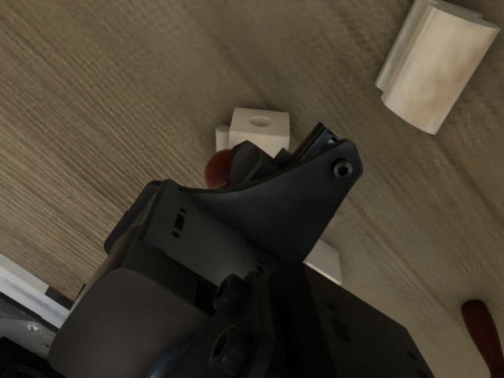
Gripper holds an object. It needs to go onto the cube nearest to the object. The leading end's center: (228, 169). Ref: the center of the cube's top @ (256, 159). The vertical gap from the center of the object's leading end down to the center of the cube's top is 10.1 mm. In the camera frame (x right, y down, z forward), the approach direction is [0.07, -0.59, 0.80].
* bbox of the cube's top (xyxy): [226, 131, 289, 184]
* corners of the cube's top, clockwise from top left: (229, 131), (289, 138), (282, 184), (226, 179)
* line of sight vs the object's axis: 22 degrees
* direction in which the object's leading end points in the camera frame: [-0.13, -0.41, 0.90]
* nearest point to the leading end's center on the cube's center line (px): (255, 170)
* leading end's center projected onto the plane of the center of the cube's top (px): (230, 158)
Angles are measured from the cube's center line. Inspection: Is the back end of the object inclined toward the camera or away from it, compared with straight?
The back end is inclined 14° toward the camera.
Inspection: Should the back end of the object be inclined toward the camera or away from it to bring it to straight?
The back end should be inclined 14° away from the camera.
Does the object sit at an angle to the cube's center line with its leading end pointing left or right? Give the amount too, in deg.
10 degrees left
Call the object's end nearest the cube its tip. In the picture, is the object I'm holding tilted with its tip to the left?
Yes
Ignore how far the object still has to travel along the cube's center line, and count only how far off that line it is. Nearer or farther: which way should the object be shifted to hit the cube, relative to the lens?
Nearer
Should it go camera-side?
Yes.
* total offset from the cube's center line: 14 mm
